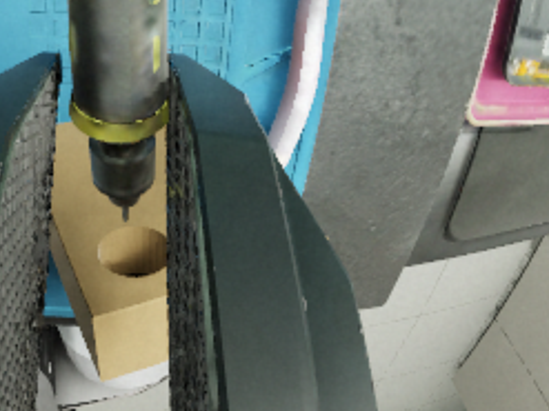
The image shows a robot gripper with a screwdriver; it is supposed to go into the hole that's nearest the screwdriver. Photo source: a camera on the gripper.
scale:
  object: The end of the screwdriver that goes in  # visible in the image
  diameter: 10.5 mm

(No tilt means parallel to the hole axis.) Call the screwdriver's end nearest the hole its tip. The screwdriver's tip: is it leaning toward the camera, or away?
away

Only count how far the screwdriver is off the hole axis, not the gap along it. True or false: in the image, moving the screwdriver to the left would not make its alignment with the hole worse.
False

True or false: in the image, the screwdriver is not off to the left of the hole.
False

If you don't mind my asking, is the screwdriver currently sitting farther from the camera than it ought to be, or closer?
closer
